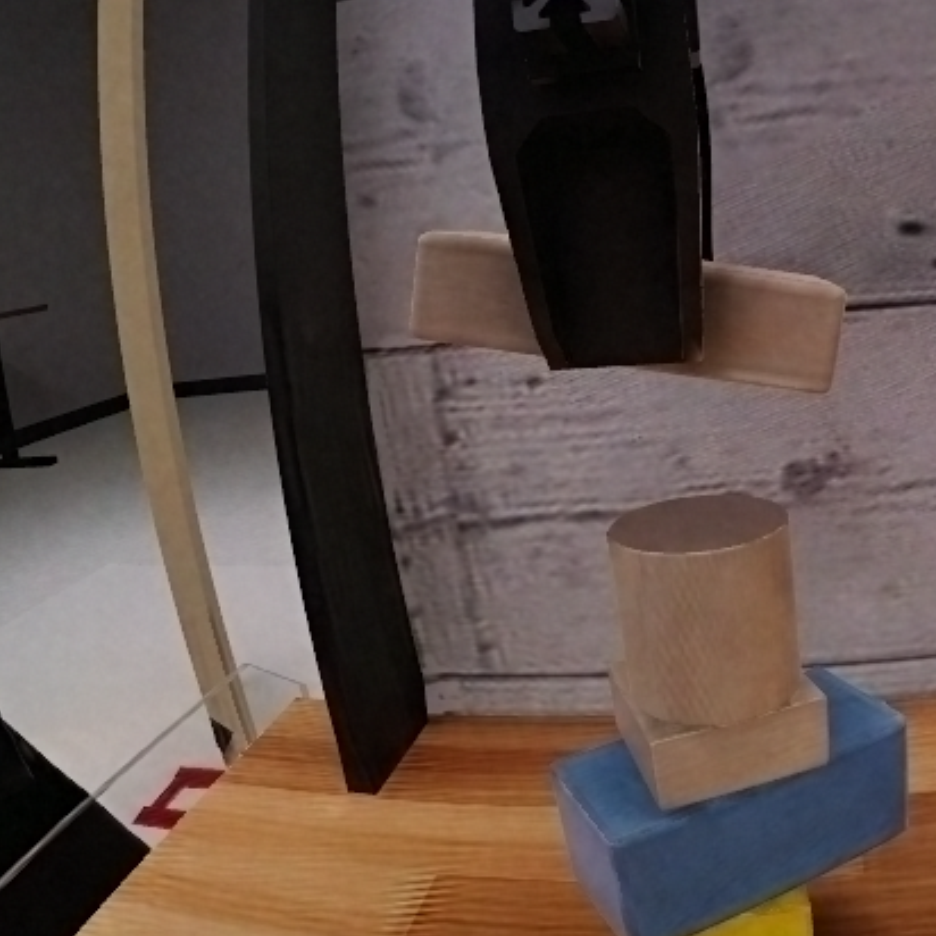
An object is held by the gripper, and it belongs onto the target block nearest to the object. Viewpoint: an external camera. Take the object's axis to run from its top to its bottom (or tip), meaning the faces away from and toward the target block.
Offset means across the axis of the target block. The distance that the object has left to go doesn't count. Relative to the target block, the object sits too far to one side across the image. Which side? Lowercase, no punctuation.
left
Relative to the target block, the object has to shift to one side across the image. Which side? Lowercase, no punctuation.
right
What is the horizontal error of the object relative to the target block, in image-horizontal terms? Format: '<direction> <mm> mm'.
left 8.5 mm
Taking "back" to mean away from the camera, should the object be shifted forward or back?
forward
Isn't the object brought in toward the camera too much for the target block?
No
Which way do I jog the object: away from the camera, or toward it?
toward
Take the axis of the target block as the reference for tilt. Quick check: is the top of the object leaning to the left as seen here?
No.
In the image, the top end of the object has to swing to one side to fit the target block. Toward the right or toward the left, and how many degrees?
Toward the left, 13°
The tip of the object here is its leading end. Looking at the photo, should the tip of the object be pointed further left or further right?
It should be pointed further right.
